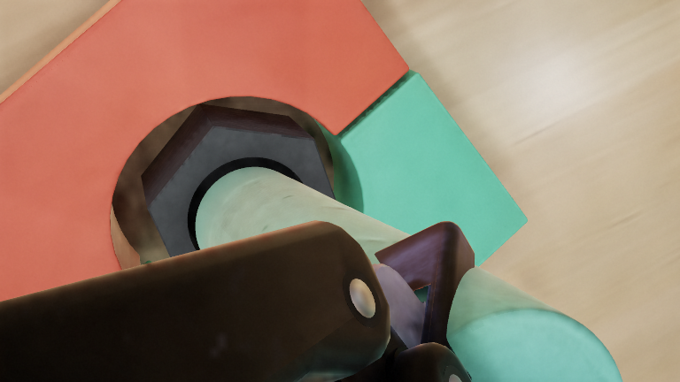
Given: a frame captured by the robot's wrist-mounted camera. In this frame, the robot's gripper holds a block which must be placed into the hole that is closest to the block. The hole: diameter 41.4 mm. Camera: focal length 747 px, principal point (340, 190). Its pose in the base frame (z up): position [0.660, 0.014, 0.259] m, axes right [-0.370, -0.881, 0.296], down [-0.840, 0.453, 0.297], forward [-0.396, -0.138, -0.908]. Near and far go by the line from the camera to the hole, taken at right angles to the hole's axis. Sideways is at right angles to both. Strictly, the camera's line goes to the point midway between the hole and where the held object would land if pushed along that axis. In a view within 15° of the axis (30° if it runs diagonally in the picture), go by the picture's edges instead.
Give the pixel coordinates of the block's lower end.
(252, 223)
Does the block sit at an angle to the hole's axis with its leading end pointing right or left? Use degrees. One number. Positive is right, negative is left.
-5.8
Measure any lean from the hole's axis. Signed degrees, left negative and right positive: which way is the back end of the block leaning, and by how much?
+5.8°
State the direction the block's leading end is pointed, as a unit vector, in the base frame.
[-0.12, 0.10, -0.99]
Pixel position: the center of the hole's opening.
(250, 217)
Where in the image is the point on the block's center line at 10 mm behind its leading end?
(259, 229)
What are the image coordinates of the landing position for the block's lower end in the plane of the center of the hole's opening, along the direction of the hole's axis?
(249, 217)
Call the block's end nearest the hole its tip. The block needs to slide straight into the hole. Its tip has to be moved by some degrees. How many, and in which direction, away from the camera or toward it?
6.7 degrees, toward the camera.
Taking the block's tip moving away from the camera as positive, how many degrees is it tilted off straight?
6.7°
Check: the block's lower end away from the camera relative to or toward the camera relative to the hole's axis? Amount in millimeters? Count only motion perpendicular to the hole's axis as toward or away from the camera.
toward, 0.3 mm
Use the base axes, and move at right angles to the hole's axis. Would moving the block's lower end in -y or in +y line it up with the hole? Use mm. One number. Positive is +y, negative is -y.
-0.5
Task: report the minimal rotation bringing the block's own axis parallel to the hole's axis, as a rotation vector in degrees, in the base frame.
[-5, -7, 0]
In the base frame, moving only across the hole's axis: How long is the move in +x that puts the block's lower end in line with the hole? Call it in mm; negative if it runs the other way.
-0.3
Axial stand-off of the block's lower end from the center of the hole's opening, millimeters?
5.6 mm
